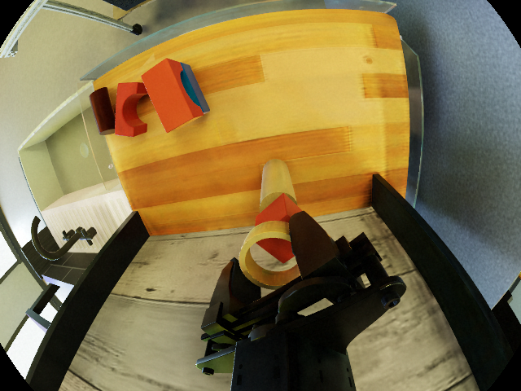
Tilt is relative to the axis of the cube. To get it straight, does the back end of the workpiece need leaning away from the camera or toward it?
Away from the camera

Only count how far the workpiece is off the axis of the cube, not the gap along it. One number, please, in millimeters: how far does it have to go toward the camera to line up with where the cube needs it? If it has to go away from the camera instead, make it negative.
+2 mm

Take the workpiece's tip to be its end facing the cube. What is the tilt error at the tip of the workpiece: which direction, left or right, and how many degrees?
Right, 5°

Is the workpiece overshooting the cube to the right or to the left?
left
